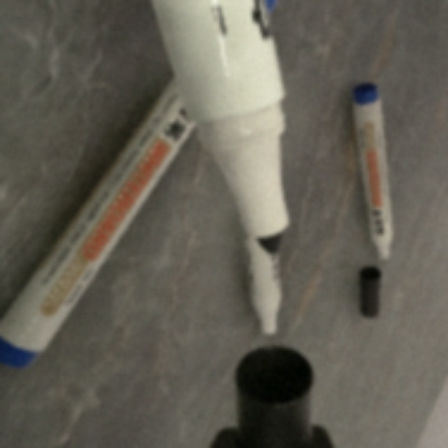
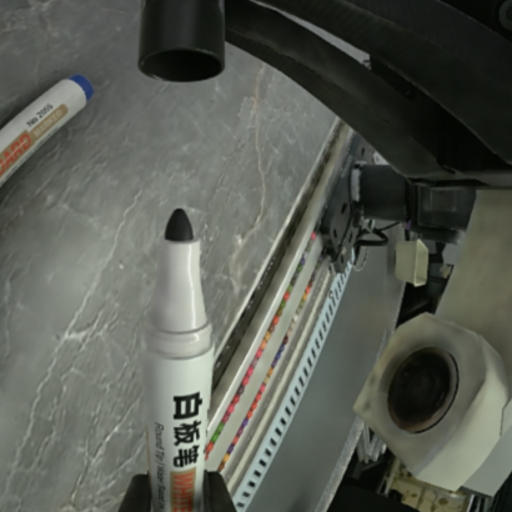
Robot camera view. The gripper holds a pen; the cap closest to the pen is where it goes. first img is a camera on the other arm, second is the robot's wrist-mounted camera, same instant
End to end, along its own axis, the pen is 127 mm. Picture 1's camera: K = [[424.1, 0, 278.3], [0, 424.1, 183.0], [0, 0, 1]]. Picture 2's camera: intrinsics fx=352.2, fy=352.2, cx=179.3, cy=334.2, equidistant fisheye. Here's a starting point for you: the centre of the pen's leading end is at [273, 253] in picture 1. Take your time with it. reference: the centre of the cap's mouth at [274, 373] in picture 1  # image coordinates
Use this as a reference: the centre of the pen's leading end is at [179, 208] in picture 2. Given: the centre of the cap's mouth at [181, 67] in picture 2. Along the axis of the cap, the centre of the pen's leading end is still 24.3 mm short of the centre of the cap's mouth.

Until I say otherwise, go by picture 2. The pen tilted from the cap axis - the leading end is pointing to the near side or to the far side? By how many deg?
12.4° to the near side
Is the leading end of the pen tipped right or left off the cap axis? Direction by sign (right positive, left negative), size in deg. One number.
-0.1
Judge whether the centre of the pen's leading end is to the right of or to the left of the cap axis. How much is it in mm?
0.0 mm
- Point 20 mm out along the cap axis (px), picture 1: [273, 276]
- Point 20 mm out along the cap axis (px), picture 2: [179, 181]
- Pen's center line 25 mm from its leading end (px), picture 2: [177, 344]
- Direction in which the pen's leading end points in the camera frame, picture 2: [0.01, -0.86, -0.50]
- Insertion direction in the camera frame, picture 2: [0.02, -0.95, -0.31]
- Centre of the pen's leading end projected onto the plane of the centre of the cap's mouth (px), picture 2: [181, 67]
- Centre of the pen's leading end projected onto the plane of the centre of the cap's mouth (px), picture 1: [274, 373]
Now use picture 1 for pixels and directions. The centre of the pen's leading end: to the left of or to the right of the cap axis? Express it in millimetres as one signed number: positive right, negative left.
0.0
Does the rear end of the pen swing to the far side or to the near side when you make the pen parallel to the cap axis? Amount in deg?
0.5° to the far side
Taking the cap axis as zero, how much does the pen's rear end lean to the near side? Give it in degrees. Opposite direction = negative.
+0.5
